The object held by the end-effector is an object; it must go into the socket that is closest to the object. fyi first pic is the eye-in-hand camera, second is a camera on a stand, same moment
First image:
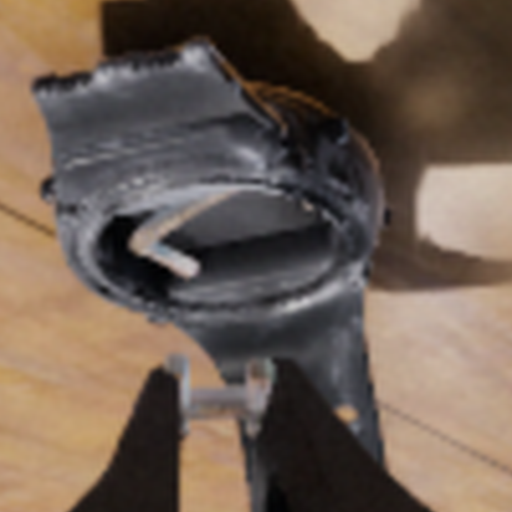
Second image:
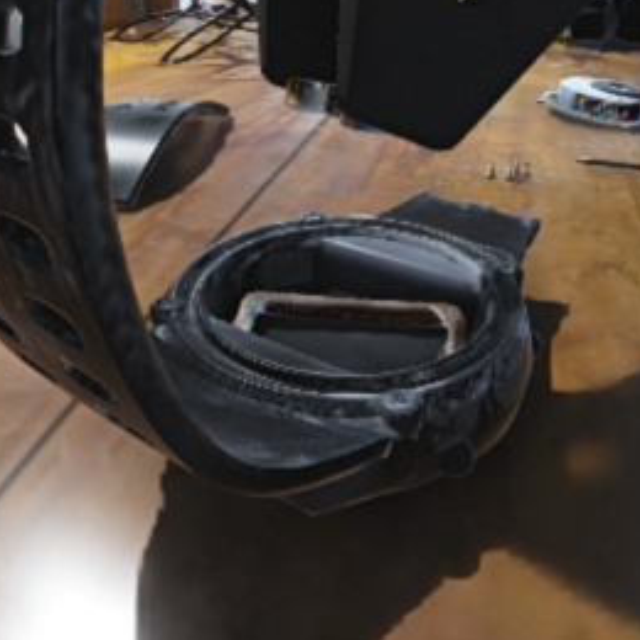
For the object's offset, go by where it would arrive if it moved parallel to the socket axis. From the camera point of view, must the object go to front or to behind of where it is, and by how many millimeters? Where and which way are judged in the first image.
To behind, 2 mm
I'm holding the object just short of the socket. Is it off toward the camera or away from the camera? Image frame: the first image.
It's off toward the camera.
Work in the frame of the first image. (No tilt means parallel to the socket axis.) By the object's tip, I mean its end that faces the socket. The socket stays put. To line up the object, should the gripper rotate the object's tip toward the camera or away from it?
Rotate the tip 14.8° toward the camera.
